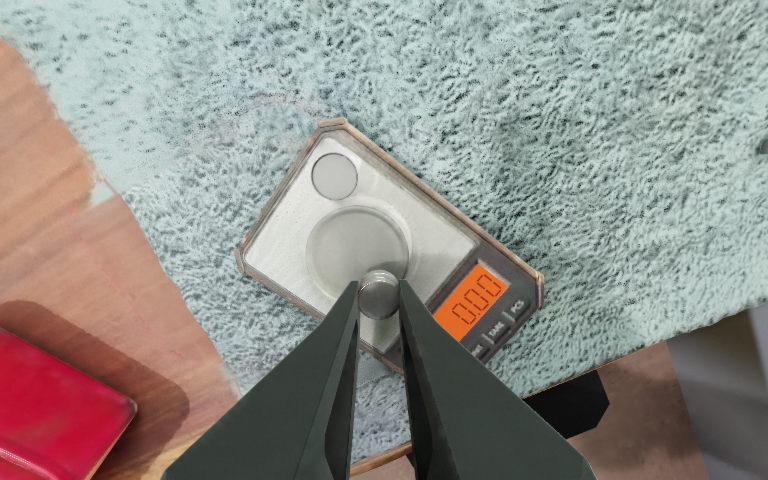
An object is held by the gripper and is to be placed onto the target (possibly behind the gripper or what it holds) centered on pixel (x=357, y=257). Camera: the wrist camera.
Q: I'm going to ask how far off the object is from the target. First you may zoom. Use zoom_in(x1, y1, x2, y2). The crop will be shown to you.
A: zoom_in(250, 140, 520, 410)
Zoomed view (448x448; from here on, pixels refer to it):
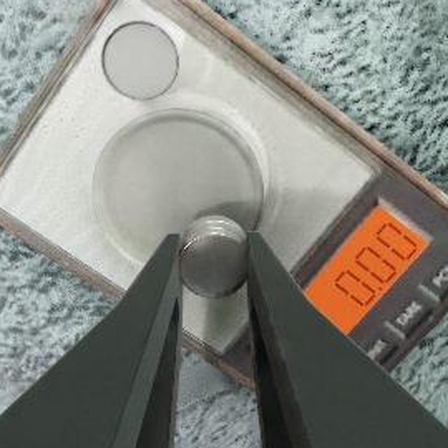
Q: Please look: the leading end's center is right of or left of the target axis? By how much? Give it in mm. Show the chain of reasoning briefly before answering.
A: Leading end at [214, 245], target at [178, 195]
Gap along the axis ≈ 8.9 mm
Pushed straight on, it lands at [214, 233]
Its miss has a component of 41.4 px right
Scale that way ≈ 3.74 px/mm
Offset = 41.4 / 3.74 = 11.1 mm
Answer: right, 11.1 mm
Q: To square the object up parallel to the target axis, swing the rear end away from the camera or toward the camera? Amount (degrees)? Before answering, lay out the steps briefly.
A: If it were straight, the object would be seen about 23° from end-on
It's seen about 26° from end-on
Its rear end leans 26 - 23 = 3° away from the camera, so its leading end points toward the camera
Answer: toward, 3°
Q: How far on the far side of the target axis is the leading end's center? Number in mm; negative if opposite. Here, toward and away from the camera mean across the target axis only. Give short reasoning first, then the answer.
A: Leading end at [214, 245], target at [178, 195]
Gap along the axis ≈ 8.9 mm
Pushed straight on, it lands at [214, 233]
Its miss has a component of 32.4 px away from the camera
Scale that way ≈ 3.56 px/mm
Offset = 32.4 / 3.56 = 9.1 mm
Answer: +9.1
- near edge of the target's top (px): [189, 109]
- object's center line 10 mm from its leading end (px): [213, 265]
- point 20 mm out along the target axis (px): [170, 220]
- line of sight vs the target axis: 17°
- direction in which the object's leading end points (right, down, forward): [-0.01, -0.28, 0.96]
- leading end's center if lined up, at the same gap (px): [174, 205]
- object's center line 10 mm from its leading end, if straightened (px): [213, 262]
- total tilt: 4°
